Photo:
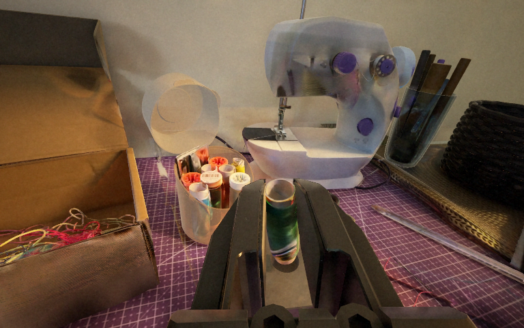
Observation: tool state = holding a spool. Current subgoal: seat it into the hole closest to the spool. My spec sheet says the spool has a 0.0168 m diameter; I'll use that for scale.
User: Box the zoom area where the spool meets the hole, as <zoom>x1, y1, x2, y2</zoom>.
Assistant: <zoom>200, 160, 360, 320</zoom>
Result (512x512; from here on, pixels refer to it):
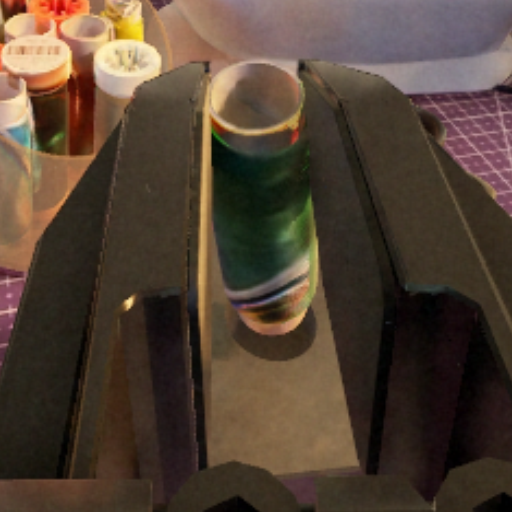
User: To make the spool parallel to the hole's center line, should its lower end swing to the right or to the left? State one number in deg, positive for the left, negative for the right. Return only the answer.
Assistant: +8
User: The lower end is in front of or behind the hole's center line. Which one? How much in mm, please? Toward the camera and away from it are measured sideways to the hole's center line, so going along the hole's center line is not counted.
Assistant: 4.3 mm in front
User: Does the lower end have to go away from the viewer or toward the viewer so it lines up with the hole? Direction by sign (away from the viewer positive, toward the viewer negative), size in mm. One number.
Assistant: +4.3
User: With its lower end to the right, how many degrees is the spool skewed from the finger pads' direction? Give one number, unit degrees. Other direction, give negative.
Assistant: +4
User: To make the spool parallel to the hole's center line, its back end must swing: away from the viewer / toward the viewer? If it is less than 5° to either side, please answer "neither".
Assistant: Away
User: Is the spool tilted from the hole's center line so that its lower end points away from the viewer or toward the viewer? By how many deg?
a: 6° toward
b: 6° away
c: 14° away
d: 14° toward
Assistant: c
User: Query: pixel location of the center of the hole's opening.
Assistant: [271, 318]
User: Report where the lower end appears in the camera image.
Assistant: [271, 300]
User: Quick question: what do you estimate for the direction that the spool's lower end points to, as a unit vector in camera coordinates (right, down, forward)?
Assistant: [0.11, 0.75, 0.65]
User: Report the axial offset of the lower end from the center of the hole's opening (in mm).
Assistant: 10.4
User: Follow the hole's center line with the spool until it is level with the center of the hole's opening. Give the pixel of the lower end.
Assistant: [263, 336]
